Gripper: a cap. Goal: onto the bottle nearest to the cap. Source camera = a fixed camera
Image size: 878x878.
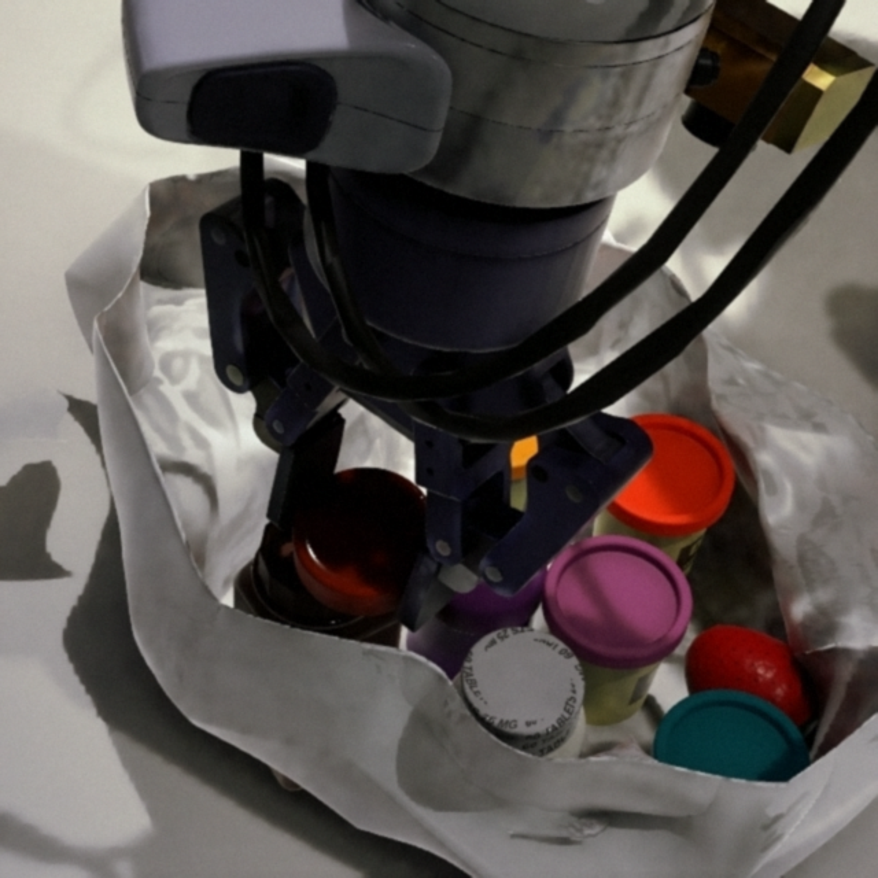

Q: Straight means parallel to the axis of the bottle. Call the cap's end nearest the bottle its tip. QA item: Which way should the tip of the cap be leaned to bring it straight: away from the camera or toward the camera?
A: The tip should be leaned 10° toward the camera.

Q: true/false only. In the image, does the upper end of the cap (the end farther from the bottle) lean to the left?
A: true

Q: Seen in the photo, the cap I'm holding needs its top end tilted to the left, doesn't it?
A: No

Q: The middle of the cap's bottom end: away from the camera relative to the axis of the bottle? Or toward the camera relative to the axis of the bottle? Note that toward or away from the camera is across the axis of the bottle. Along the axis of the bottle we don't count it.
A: Toward

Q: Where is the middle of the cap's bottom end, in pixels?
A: (366, 550)

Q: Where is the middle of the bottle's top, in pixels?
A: (321, 547)

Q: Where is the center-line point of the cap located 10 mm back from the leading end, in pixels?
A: (365, 535)

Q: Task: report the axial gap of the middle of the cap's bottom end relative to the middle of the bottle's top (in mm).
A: 7.1 mm

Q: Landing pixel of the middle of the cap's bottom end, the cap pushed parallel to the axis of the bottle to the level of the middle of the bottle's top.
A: (364, 564)
